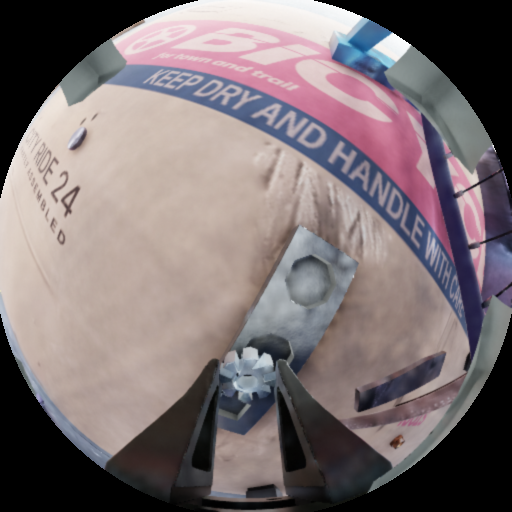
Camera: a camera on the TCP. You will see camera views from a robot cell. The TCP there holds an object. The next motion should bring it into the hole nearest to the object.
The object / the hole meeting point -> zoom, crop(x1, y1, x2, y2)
crop(150, 290, 320, 460)
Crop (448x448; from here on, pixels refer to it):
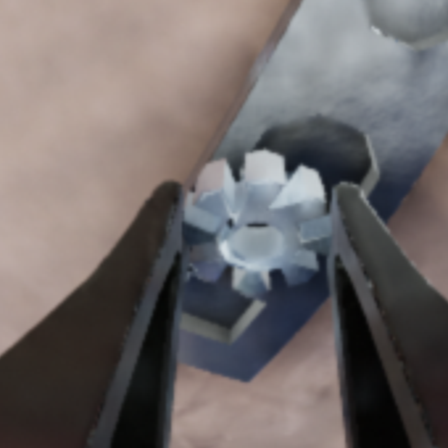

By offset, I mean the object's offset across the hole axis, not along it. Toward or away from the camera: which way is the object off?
Away from the camera

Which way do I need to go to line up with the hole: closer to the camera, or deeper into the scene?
Closer to the camera.

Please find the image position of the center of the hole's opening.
(311, 176)

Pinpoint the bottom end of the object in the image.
(257, 209)

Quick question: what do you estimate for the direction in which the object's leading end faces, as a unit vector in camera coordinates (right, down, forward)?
[-0.05, 0.00, 1.00]

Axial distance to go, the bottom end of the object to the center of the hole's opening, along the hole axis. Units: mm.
10 mm

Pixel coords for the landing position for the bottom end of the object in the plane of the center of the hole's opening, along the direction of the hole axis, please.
(256, 188)

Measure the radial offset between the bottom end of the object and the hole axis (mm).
13 mm
